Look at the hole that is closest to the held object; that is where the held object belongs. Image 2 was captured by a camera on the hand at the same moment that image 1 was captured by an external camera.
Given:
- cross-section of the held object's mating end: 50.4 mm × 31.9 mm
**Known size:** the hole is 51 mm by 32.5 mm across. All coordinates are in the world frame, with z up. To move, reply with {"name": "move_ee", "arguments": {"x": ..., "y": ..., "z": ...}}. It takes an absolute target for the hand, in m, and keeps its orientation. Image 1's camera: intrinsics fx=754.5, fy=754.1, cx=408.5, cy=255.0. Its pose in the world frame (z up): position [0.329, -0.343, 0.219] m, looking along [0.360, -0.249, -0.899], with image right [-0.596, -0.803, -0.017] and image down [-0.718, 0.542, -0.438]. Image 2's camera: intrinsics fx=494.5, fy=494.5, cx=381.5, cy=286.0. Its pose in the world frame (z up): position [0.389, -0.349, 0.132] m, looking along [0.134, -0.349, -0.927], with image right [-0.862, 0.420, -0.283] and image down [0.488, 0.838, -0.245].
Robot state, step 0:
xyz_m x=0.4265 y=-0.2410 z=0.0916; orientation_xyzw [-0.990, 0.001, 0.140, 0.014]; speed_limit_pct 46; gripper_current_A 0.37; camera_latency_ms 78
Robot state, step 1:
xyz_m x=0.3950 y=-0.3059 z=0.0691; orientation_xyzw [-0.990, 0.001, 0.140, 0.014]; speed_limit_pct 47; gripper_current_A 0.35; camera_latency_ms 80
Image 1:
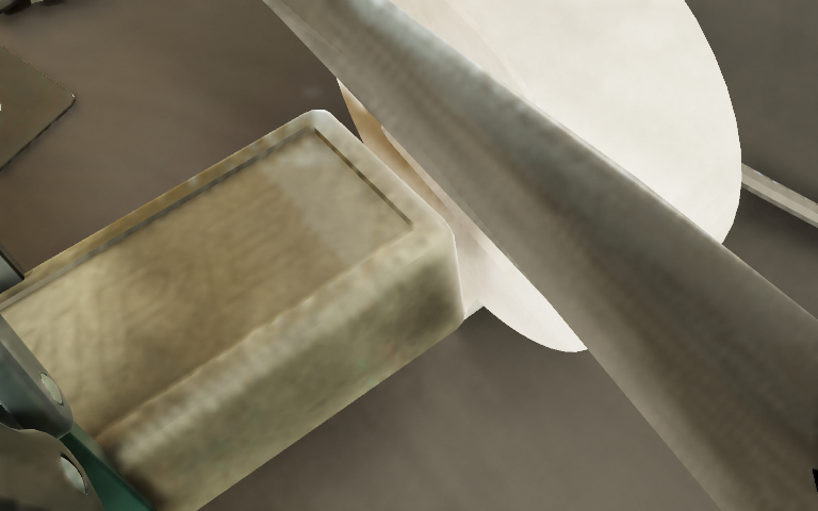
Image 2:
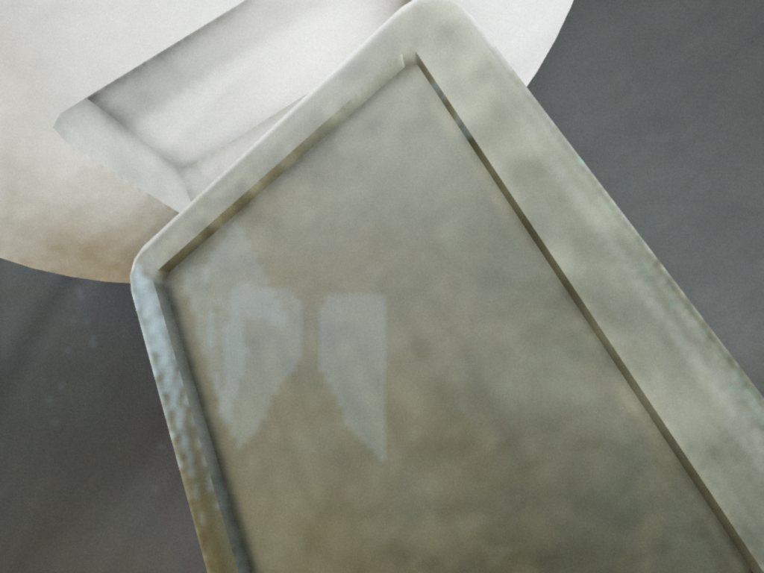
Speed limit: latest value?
47%
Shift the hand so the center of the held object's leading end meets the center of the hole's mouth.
{"name": "move_ee", "arguments": {"x": 0.3950, "y": -0.3198, "z": 0.0713}}
